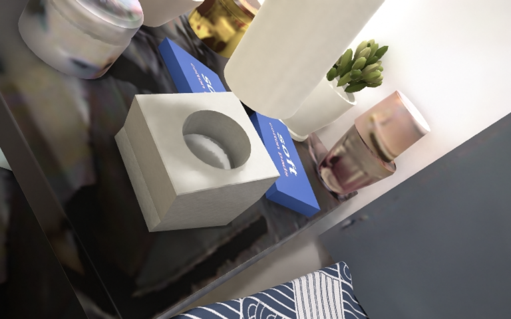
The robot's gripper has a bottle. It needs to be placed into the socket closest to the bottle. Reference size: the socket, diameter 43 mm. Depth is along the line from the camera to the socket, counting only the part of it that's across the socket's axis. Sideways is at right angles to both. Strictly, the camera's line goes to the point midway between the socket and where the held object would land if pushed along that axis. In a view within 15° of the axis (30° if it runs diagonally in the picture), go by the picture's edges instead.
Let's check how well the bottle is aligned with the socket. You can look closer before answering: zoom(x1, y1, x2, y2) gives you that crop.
zoom(90, 0, 360, 270)
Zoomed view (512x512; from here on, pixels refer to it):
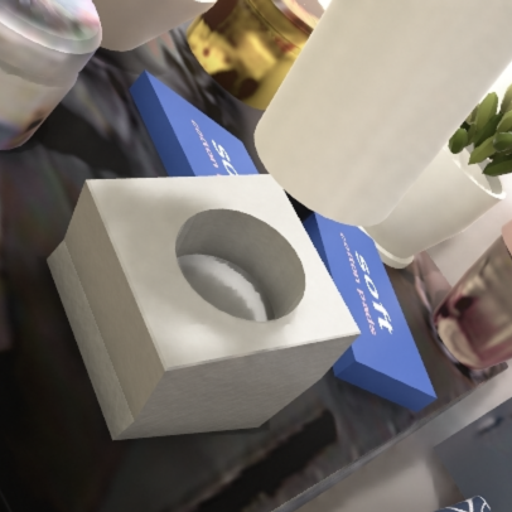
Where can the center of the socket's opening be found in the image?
x=242, y=262
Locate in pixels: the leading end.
x=324, y=168
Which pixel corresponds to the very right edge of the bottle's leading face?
x=389, y=212
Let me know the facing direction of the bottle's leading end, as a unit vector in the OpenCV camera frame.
[-0.49, 0.62, 0.61]
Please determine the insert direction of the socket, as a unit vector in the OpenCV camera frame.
[-0.44, 0.57, 0.69]
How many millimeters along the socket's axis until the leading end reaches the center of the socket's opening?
48.0 mm
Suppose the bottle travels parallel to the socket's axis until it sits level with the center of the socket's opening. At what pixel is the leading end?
x=254, y=275
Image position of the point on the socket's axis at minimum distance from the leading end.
x=311, y=154
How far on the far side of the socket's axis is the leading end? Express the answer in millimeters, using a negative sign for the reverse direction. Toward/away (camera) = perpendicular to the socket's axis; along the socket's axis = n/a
-1.9
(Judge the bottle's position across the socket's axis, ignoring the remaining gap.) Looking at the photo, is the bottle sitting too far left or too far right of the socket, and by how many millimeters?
Too far right, 5.0 mm
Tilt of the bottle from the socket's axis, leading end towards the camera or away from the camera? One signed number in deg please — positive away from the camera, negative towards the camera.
-6
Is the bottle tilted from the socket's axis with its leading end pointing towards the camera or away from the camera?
Towards
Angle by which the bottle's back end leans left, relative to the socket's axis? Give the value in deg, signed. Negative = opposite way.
-1
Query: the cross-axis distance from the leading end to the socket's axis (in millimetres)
5.4 mm
